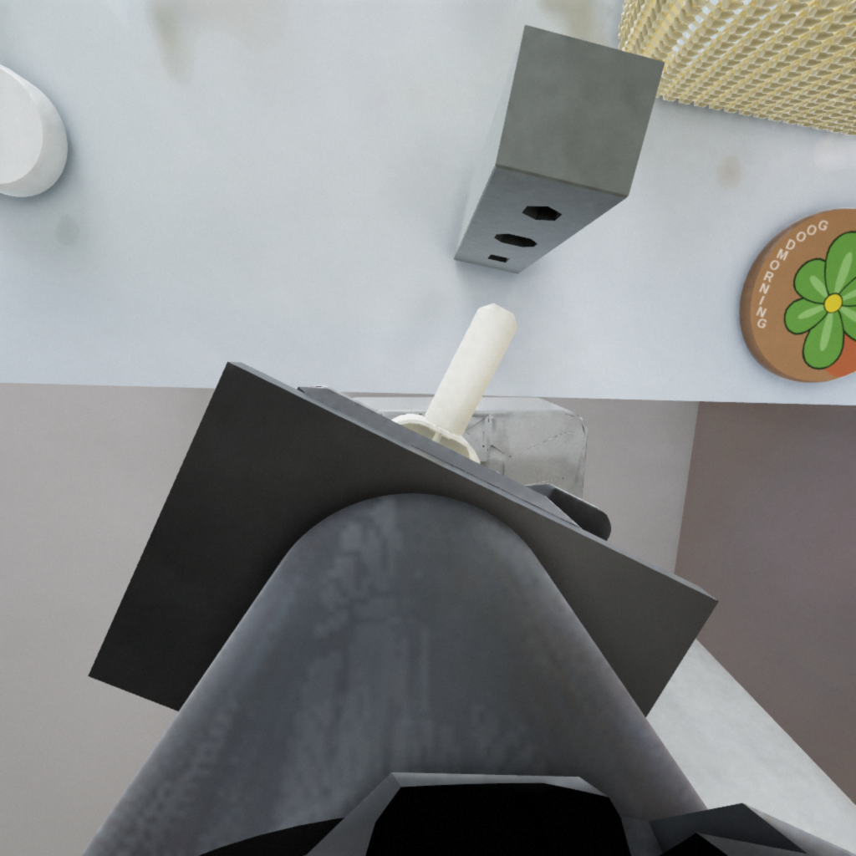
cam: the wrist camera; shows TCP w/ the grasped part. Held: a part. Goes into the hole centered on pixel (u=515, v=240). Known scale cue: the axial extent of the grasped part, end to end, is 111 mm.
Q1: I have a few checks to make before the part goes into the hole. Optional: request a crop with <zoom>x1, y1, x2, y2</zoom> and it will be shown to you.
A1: <zoom>350, 100, 700, 450</zoom>
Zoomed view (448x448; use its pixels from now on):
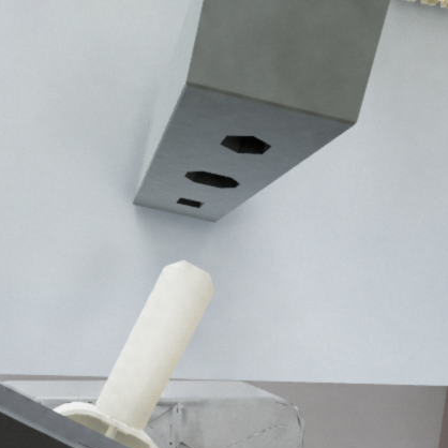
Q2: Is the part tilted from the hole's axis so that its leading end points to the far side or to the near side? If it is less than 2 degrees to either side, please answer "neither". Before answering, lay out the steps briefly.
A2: If it were straight, the part would be seen about 83° from end-on
It's seen about 77° from end-on
Its rear end leans 83 - 77 = 6° to the near side, so its leading end points to the far side
=> Far side
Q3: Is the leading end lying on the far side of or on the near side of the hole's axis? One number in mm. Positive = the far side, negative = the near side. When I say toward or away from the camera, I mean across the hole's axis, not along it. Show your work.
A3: Leading end at [194, 268], hole at [212, 180]
Gap along the axis ≈ 30.7 mm
Pushed straight in, it lands at [218, 164]
Its miss has a component of 16.6 px to the near side
Scale that way ≈ 0.99 px/mm
Offset = 16.6 / 0.99 = 16.8 mm
=> -16.8
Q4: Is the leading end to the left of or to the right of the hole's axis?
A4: Right
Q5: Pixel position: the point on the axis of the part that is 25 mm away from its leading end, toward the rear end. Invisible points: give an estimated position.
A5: [157, 340]
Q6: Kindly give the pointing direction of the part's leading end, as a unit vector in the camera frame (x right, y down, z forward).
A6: [0.45, -0.89, -0.10]
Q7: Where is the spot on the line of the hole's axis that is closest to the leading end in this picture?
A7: [190, 273]
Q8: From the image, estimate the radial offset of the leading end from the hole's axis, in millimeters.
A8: 16.8
